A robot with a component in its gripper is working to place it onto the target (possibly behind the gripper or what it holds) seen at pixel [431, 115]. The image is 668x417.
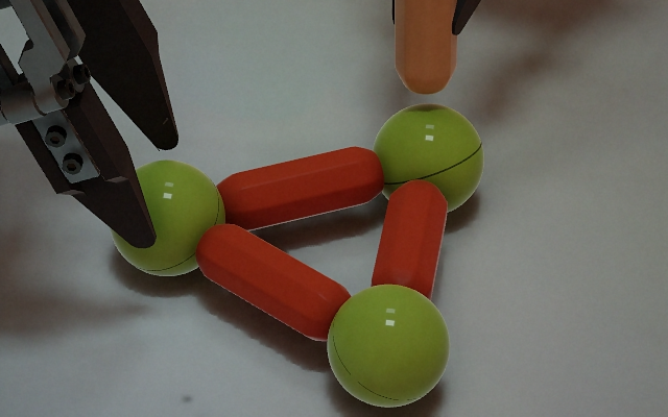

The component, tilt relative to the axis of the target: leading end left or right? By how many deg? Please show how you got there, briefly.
Leading end at (425, 84)
20 mm back along its center line: (426, 27)
If it were straight, that would be at (429, 31)
The difference has a component of 3.4 px left
At about 3.34 px/mm, that's 3.4 / 3.34 = 1.0 mm
Its top leans asin(1.0 / 20) = 3° that way, so its leading end points right
Answer: Right, 3 deg

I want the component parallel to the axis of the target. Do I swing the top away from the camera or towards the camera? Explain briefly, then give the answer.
If it were straight, the component would be seen about 52° from end-on
It's seen about 58° from end-on
Its top leans 58 - 52 = 6° away from the camera, so its leading end points towards the camera
Answer: Towards

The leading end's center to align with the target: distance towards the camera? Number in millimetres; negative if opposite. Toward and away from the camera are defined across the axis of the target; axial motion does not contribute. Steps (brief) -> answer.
Leading end at (425, 84), target at (431, 115)
Gap along the axis ≈ 4.0 mm
Pushed straight on, it lands at (424, 94)
Its miss has a component of 20.3 px away from the camera
Scale that way ≈ 2.03 px/mm
Offset = 20.3 / 2.03 = 10.0 mm
Answer: +10.0

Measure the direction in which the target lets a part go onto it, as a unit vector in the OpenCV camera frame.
[-0.03, 0.76, 0.65]

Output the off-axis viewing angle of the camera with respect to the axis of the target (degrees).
52 deg
